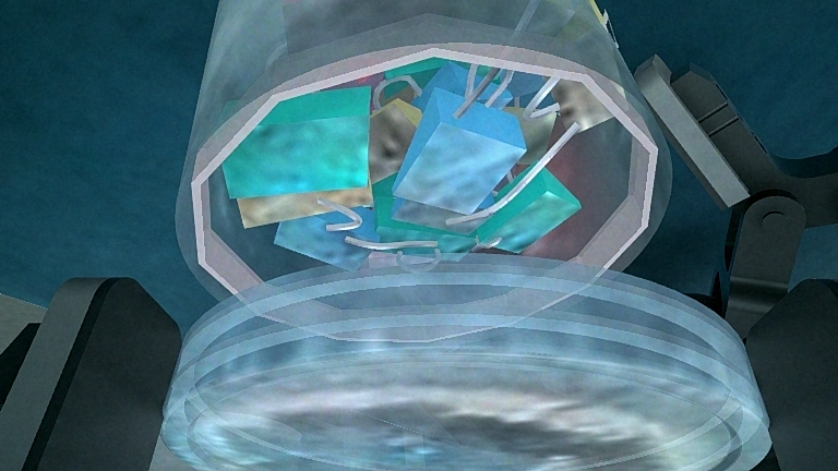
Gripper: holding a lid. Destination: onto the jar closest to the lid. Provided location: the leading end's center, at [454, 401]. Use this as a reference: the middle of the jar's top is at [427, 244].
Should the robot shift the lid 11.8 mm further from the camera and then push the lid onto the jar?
Not yet. That move goes the wrong way. Tilt the lid's rear end 8° to the right, pivoting on its leading end. Move the lid 11.8 mm nearer to the camera. Then push it straight on.
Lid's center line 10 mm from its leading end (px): [454, 455]
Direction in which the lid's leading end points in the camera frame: [0.03, -0.80, 0.59]
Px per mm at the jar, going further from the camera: 2.8
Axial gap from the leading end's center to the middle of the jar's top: 29.3 mm
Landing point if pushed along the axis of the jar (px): [436, 274]
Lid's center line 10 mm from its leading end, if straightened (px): [462, 454]
